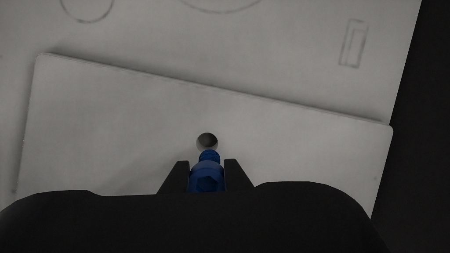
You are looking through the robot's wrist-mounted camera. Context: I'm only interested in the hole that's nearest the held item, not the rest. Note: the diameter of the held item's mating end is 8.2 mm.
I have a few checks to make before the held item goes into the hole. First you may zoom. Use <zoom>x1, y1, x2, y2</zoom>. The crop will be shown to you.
<zoom>160, 110, 260, 210</zoom>
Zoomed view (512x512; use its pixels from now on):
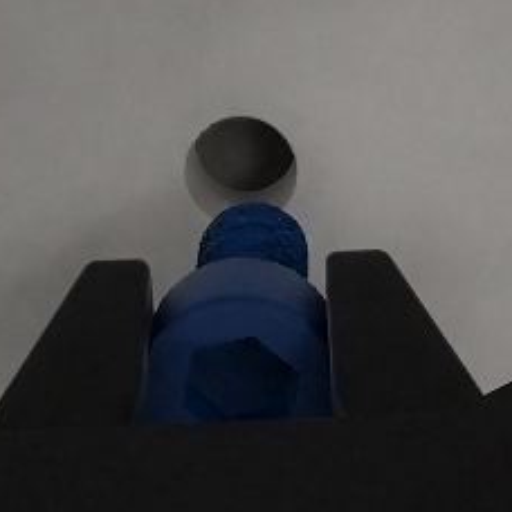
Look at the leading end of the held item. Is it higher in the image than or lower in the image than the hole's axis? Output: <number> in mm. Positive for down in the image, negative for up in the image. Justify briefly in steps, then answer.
Leading end at [254, 251], hole at [241, 171]
Gap along the axis ≈ 18.1 mm
Pushed straight in, it lands at [260, 202]
Its miss has a component of 30.8 px down in the image
Scale that way ≈ 11.99 px/mm
Offset = 30.8 / 11.99 = 2.6 mm
So: 2.6
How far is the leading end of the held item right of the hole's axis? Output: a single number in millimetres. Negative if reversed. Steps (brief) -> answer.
Leading end at [254, 251], hole at [241, 171]
Gap along the axis ≈ 18.1 mm
Pushed straight in, it lands at [260, 202]
Its miss has a component of 19.2 px right
Scale that way ≈ 12.22 px/mm
Offset = 19.2 / 12.22 = 1.6 mm
So: 1.6
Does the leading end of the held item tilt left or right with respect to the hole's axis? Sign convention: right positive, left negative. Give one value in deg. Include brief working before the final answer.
Leading end at [254, 251]
20 mm back along its center line: [243, 343]
If it were straight, that would be at [245, 318]
The difference has a component of 2.1 px left
At about 14.94 px/mm, that's 2.1 / 14.94 = 0.1 mm
Its back end leans asin(0.1 / 20) = 0° that way
So: 0
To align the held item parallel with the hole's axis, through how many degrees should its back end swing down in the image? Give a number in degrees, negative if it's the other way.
-5
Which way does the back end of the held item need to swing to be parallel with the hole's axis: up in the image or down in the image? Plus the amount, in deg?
5° up
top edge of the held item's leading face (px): [253, 198]
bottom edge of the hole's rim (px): [241, 226]
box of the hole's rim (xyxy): [185, 118, 296, 225]
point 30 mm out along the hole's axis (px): [226, 253]
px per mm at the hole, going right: 12.2
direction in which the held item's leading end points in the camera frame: [0.00, -0.24, 0.97]
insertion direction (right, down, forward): [0.00, -0.16, 0.99]
